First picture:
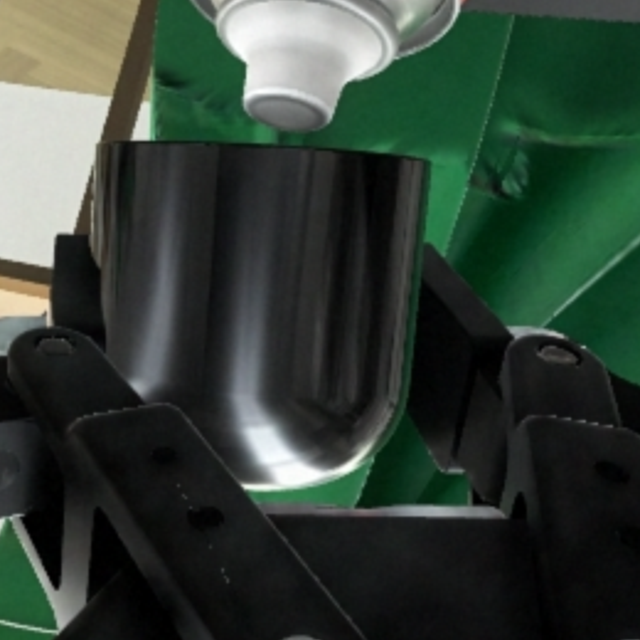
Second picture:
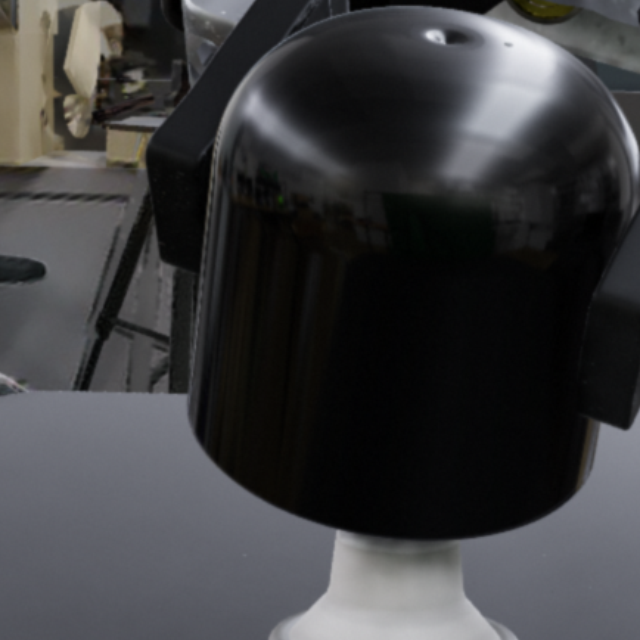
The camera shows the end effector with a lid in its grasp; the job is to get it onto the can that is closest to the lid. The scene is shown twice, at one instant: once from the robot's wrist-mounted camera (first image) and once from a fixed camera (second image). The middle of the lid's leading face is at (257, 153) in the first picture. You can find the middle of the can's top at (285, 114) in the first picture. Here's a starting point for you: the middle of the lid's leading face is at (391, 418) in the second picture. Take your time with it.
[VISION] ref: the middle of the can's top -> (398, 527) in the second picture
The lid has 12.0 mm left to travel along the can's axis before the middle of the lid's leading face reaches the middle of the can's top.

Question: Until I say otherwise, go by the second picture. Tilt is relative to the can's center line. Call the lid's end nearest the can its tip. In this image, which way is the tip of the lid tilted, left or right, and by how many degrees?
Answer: Left, 5.7 degrees

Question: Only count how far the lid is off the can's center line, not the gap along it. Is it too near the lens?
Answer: No

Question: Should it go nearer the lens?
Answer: Yes

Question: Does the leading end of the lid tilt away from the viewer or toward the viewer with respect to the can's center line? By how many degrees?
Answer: away, 20.5 deg

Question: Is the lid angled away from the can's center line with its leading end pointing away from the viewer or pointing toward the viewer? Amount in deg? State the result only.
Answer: away, 20.5 deg
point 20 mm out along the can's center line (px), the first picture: (260, 220)
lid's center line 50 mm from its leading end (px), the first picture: (235, 455)
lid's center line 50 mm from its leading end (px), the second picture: (444, 61)
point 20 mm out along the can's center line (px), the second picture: (402, 371)
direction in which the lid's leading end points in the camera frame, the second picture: [-0.10, 0.86, 0.50]
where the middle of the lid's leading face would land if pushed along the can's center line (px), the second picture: (388, 507)
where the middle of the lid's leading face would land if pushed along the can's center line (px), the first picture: (273, 88)
